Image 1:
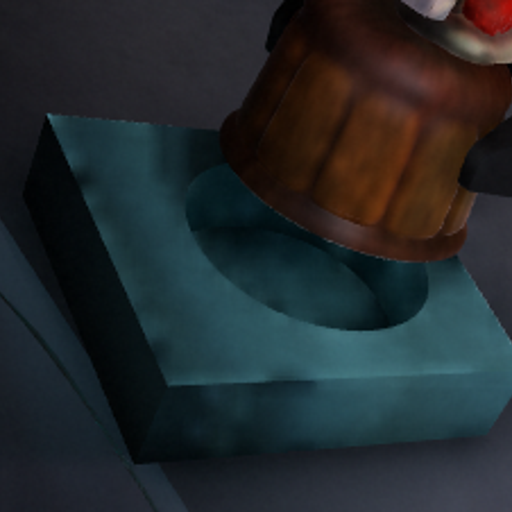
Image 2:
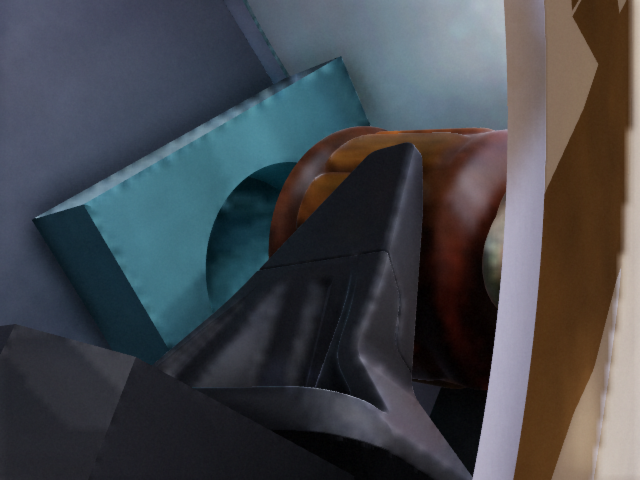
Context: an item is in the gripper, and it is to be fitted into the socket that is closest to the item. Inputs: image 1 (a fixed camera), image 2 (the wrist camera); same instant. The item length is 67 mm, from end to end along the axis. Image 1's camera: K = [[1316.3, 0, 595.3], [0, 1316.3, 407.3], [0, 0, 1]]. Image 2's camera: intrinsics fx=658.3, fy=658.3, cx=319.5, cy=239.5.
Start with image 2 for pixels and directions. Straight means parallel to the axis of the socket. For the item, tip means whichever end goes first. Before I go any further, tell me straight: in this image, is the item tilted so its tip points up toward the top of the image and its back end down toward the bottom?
Yes
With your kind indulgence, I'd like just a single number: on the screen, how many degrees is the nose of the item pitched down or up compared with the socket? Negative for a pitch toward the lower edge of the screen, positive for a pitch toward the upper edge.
+8°
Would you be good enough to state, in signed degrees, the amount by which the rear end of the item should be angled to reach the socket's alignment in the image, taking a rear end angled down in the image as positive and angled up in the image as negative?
-8°
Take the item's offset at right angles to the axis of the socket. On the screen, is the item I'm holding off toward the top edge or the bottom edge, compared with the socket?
top
